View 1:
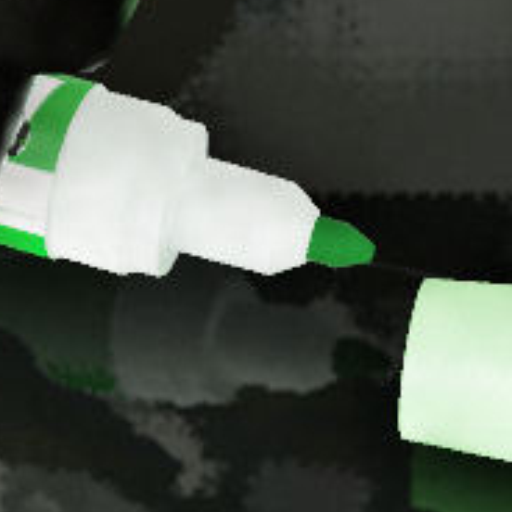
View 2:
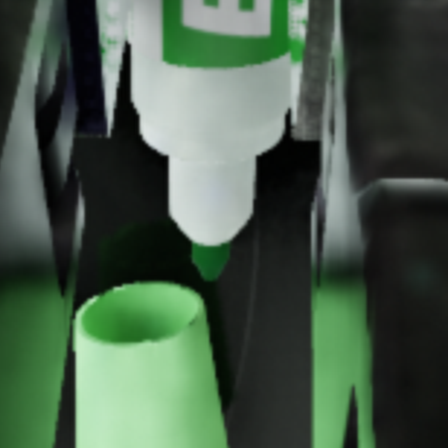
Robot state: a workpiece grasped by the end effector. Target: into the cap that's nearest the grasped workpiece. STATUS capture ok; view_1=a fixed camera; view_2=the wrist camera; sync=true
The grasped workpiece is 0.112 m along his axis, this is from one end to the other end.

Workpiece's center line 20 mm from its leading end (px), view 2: (212, 120)
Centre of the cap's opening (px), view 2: (139, 312)
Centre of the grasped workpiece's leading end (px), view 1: (373, 254)
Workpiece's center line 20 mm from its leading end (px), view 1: (174, 199)
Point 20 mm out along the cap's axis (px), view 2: (125, 150)
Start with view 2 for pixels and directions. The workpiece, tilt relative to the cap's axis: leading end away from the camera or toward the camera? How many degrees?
Away, 10 degrees
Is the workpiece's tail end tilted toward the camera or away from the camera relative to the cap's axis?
Toward
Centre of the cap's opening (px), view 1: (414, 358)
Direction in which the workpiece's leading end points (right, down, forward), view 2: [-0.04, 0.93, 0.35]
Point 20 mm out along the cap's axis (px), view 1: (209, 329)
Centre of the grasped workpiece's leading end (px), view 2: (210, 277)
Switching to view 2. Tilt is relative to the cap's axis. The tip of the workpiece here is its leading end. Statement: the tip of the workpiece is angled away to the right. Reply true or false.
false
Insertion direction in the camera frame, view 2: [0.05, 0.98, 0.21]
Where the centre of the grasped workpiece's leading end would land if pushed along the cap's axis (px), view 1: (430, 261)
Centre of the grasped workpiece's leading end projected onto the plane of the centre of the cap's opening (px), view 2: (213, 320)
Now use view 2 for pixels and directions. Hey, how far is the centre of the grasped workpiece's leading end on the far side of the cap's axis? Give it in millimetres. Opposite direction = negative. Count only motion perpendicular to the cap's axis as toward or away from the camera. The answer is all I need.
-4
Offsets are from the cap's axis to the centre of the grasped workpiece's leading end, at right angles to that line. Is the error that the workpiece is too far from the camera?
No
